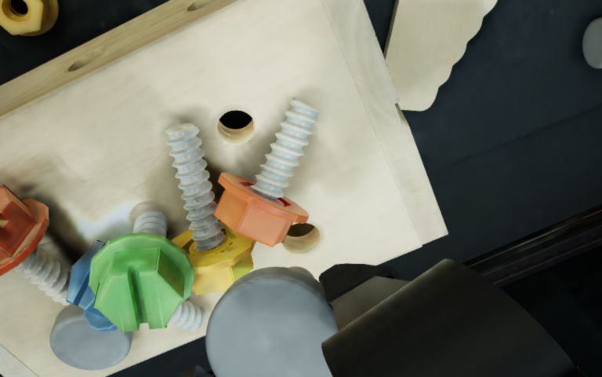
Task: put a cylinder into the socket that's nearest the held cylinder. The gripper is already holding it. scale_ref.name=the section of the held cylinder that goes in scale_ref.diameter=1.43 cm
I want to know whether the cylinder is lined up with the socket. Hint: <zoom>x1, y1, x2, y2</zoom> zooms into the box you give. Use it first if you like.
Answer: <zoom>120, 27, 470, 377</zoom>
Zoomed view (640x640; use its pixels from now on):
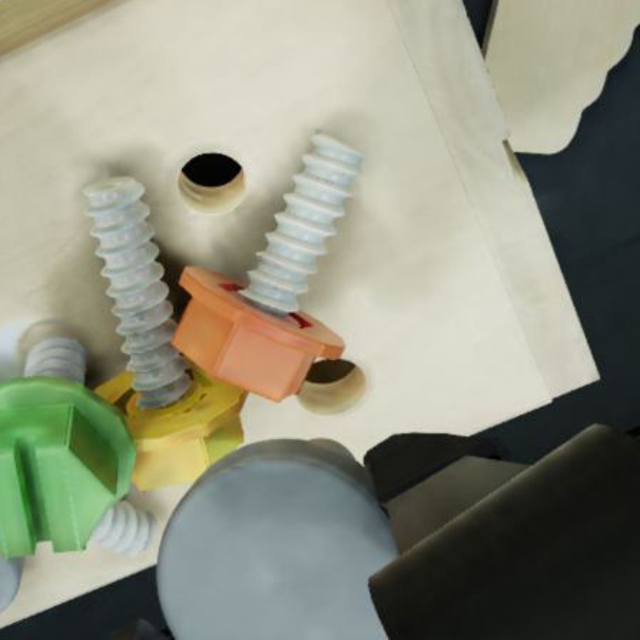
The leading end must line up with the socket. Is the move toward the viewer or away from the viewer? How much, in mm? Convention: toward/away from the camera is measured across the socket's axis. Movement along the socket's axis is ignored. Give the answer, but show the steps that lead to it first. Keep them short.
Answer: Leading end at (321, 476), socket at (330, 387)
Gap along the axis ≈ 42.1 mm
Pushed straight in, it lands at (298, 339)
Its miss has a component of 53.4 px toward the viewer
Scale that way ≈ 3.63 px/mm
Offset = 53.4 / 3.63 = 14.7 mm
Answer: Away, 14.7 mm
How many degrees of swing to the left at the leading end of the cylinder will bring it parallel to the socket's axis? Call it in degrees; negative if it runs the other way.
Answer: 7
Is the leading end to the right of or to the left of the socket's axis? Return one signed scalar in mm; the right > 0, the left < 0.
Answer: -4.9
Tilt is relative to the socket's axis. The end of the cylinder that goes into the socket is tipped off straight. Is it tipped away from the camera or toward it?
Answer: away
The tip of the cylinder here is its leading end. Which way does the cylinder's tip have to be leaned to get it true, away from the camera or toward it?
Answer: Toward
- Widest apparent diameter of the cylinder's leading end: 78 px
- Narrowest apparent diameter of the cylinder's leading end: 76 px
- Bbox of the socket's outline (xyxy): [294, 358, 366, 415]
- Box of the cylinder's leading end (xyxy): [282, 437, 360, 514]
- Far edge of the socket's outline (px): (335, 415)
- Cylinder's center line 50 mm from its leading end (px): (284, 568)
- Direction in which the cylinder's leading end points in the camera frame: [0.09, -0.07, 0.99]
